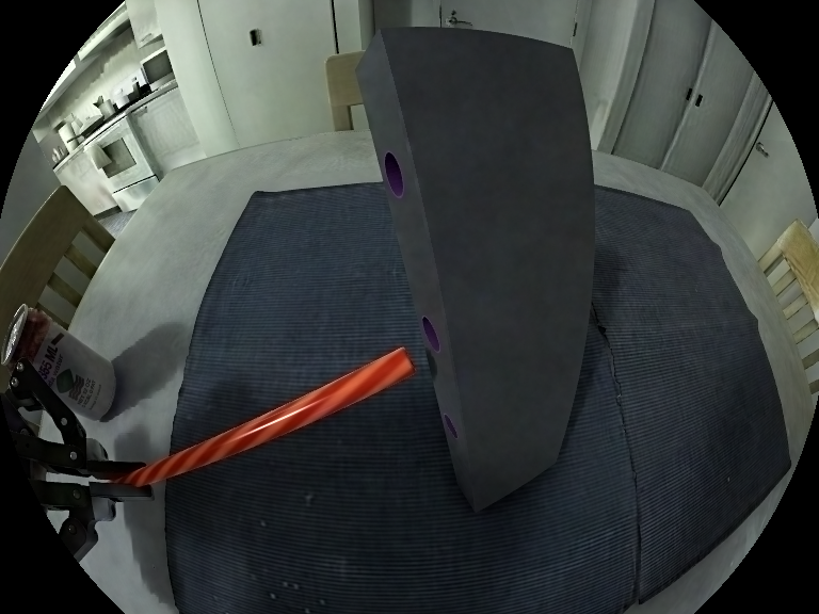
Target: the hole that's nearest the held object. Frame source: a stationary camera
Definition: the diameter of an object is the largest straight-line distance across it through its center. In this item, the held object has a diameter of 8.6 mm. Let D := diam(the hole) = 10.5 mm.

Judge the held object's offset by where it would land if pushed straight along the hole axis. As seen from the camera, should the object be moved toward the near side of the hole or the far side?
near
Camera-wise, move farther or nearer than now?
Nearer
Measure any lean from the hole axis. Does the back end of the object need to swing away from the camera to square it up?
No
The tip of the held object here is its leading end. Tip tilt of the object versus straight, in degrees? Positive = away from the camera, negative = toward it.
-12°
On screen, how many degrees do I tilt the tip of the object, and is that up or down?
4°, down
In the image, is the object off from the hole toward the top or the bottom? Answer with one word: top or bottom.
bottom
